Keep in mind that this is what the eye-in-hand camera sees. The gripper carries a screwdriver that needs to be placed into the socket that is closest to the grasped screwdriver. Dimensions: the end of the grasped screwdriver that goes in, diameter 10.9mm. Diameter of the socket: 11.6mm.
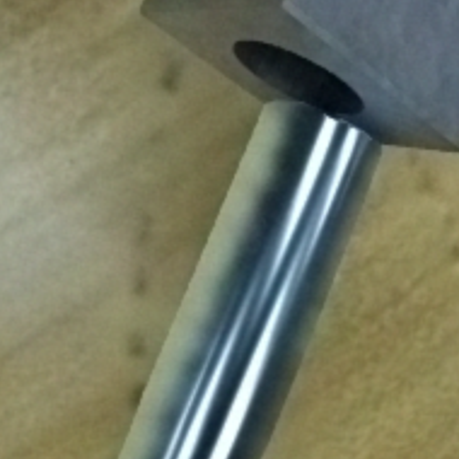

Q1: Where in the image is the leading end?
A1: (325, 125)
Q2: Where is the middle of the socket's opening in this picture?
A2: (297, 78)
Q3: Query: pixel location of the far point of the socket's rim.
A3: (290, 96)
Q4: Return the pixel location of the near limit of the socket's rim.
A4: (305, 58)
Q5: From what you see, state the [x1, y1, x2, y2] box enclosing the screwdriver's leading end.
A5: [266, 97, 384, 151]
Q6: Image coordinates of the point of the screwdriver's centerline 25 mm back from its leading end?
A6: (211, 400)
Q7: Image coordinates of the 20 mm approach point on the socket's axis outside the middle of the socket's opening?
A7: (181, 305)
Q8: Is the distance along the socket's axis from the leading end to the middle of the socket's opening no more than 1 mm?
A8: yes
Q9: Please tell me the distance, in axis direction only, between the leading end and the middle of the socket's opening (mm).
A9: 1 mm
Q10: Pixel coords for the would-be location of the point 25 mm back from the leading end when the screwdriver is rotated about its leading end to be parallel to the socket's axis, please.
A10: (191, 391)
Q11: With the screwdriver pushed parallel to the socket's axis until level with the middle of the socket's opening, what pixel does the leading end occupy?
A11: (329, 116)
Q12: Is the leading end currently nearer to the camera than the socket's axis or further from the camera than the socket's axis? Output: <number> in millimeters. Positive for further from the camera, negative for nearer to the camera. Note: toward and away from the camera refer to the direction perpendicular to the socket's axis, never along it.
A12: +6
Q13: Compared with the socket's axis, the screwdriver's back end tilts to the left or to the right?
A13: right
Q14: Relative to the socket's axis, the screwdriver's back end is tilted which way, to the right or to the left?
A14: right
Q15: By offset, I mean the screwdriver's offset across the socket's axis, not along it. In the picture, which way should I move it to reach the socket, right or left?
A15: left
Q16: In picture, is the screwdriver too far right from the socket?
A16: Yes
